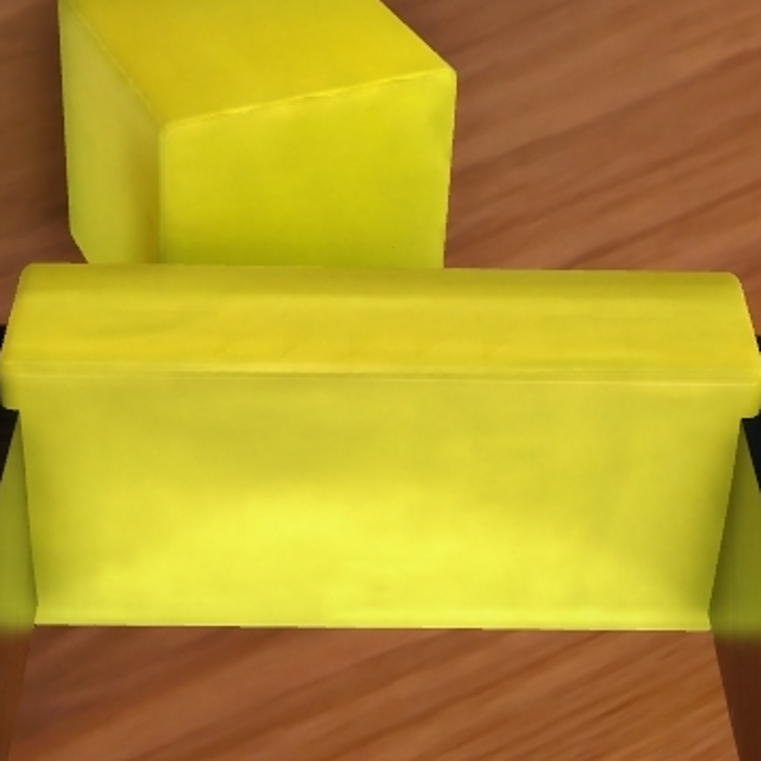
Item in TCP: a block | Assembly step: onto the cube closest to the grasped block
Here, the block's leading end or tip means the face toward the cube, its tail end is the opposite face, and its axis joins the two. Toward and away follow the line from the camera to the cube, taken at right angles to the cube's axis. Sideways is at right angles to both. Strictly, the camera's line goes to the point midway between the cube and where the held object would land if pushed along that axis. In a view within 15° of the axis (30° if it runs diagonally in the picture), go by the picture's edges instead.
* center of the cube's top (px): (309, 234)
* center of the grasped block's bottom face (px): (377, 396)
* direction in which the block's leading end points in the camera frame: [0.00, -0.58, 0.82]
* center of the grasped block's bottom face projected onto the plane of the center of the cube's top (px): (313, 314)
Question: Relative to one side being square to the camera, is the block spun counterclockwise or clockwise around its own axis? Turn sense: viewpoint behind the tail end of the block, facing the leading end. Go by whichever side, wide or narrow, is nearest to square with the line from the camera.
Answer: clockwise
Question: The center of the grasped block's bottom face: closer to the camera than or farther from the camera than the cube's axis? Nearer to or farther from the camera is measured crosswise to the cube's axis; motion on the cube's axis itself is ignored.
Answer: farther
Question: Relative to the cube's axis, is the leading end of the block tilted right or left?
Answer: right
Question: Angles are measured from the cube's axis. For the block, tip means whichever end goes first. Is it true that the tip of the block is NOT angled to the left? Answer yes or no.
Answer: yes
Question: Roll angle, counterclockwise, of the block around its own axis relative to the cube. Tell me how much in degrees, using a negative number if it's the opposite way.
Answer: 0
